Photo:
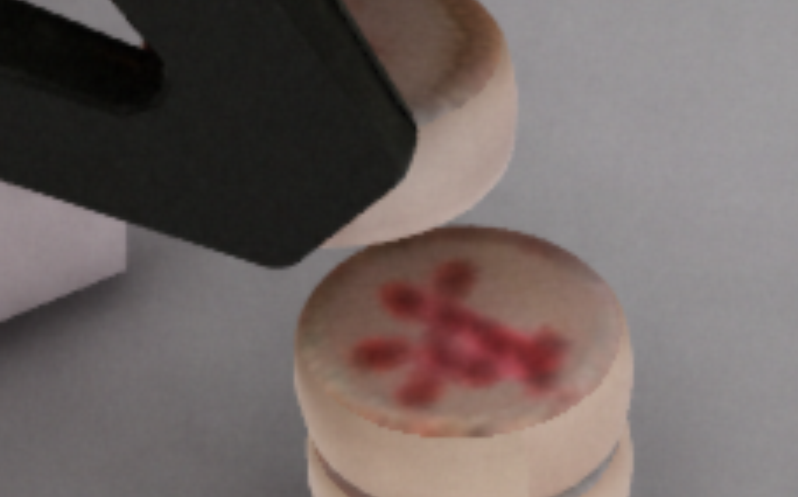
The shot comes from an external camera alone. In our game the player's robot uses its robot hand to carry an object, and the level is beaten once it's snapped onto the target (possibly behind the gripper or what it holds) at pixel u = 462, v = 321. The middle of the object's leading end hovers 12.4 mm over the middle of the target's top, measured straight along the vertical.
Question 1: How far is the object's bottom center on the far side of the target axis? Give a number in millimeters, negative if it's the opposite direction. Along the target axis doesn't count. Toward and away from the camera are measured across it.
6.1

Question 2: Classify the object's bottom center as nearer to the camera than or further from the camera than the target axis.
further

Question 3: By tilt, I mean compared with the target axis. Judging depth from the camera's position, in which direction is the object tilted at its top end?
Away from the camera's position

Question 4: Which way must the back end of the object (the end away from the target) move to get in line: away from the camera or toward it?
Toward it
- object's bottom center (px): (340, 153)
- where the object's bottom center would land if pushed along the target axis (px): (357, 277)
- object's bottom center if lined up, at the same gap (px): (451, 198)
